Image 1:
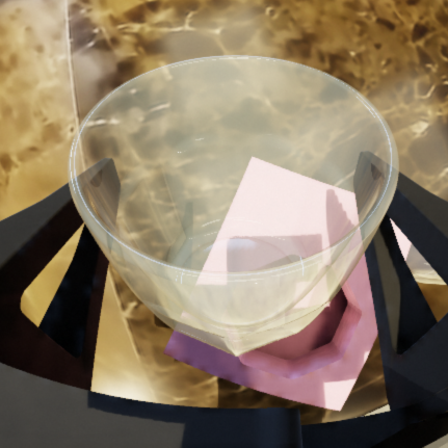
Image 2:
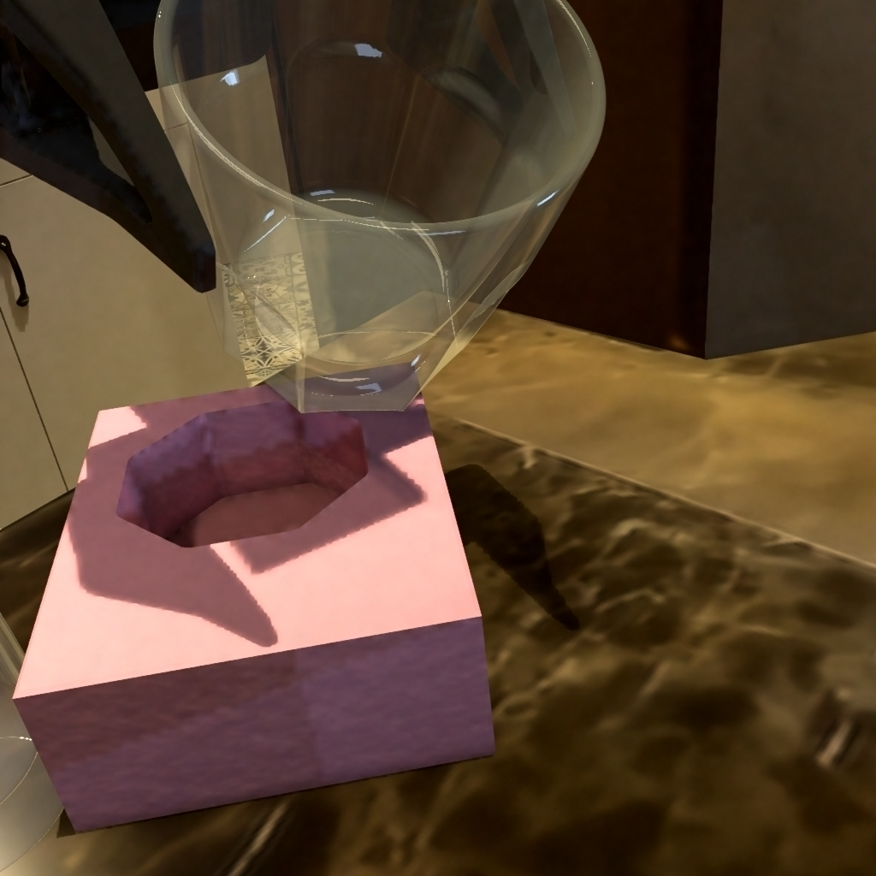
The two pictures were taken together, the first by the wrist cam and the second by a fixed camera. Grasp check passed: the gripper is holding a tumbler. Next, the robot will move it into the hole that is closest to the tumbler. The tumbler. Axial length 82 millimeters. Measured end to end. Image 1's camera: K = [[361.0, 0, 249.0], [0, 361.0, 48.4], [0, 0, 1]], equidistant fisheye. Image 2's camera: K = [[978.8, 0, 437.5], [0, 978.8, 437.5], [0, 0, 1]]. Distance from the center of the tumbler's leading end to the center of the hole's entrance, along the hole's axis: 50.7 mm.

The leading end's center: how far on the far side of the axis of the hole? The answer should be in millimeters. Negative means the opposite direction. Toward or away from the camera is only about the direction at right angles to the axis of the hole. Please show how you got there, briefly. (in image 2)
Image 2: leading end at (342, 310), hole at (244, 465)
Image 1: leading end at (237, 284), hole at (292, 319)
Let g be the gap along the axis, d the offset away from image 2's camera, and s the offset to the right in image 2
s ≈ 33.6 mm
In image 2 it looks 31.7 mm out along the axis: 0.85 g + 0.52 d - 0.04 s = 31.7
In image 1 it looks -20.8 mm out along the axis: 0.27 g + 0.77 d - 0.58 s = -20.8
Solving: g = 50.8 mm, d = -19.5 mm
So: -19.5

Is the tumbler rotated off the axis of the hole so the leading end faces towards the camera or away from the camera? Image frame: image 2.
away

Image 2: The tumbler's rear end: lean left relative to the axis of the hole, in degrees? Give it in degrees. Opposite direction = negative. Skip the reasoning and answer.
-9
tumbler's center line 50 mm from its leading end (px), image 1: (235, 211)
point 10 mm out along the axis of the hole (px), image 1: (294, 324)
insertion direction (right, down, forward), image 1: [0.02, 0.48, 0.88]
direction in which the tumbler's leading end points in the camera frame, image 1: [-0.01, 0.90, 0.44]
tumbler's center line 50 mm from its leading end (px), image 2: (367, 174)
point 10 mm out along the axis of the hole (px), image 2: (237, 436)
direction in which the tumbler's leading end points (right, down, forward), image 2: [-0.19, 0.43, 0.88]
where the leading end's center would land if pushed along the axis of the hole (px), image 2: (370, 477)
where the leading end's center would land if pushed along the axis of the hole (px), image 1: (242, 270)

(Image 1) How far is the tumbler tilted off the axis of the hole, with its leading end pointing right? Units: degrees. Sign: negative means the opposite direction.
-2

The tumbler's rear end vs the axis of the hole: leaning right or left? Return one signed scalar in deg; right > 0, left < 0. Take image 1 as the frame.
2
